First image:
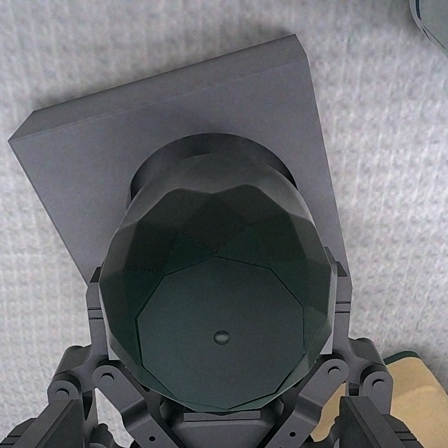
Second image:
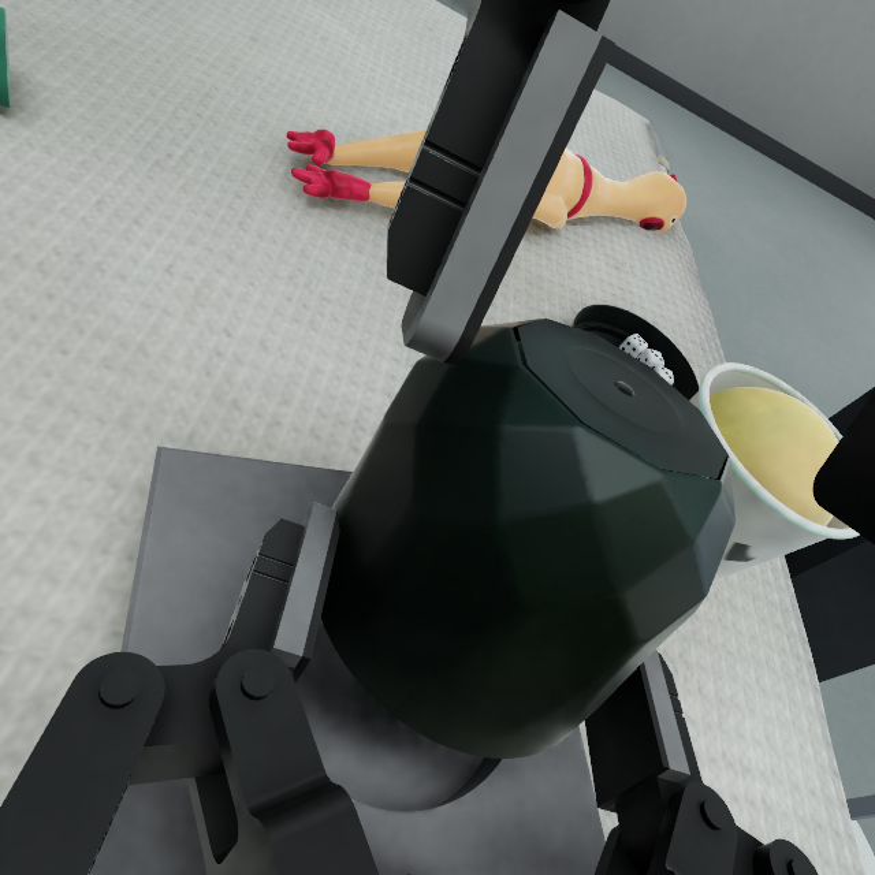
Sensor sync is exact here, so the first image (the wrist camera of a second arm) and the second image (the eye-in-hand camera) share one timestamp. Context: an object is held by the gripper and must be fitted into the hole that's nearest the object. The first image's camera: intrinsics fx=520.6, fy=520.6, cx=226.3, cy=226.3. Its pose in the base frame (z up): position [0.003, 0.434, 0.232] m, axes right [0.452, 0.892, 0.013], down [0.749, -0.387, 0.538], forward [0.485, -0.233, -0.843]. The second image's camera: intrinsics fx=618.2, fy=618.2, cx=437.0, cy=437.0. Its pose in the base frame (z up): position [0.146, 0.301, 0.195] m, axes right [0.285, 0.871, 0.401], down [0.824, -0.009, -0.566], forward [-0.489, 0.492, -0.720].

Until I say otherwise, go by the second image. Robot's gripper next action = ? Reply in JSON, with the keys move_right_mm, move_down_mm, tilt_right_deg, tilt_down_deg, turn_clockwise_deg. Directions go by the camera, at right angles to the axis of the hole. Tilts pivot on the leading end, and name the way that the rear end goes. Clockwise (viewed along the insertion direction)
{"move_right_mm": -2.6, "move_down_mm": 2.8, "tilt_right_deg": -3, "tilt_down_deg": 14, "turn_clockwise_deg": 0}
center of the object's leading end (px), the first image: [218, 249]
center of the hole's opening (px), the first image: [213, 214]
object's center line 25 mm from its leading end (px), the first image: [219, 275]
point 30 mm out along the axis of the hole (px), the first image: [213, 254]
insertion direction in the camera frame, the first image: [-0.01, -0.54, 0.84]
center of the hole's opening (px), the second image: [404, 649]
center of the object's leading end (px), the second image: [461, 597]
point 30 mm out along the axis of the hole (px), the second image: [449, 609]
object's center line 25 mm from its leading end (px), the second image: [512, 531]
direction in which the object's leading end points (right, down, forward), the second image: [-0.43, 0.73, 0.53]
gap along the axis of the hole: 32 mm
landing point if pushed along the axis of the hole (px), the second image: [413, 640]
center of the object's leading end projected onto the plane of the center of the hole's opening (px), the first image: [218, 208]
